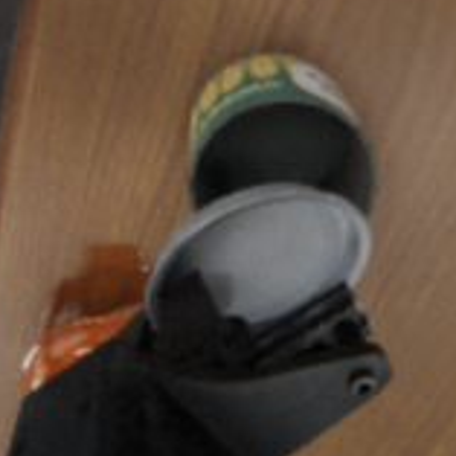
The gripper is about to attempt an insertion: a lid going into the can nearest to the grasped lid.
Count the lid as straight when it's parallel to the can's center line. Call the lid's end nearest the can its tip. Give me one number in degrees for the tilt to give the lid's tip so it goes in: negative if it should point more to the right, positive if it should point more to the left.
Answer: -13°
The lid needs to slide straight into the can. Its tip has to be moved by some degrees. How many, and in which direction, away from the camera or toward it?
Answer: 19 degrees, away from the camera.
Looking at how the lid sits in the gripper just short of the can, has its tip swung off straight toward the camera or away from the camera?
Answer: Its tip has swung 19° toward the camera.
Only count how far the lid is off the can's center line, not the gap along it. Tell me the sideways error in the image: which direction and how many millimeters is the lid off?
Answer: Left, 13.6 mm
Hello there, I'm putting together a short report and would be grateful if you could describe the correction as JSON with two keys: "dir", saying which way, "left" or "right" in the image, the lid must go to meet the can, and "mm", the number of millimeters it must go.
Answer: {"dir": "right", "mm": 13.6}
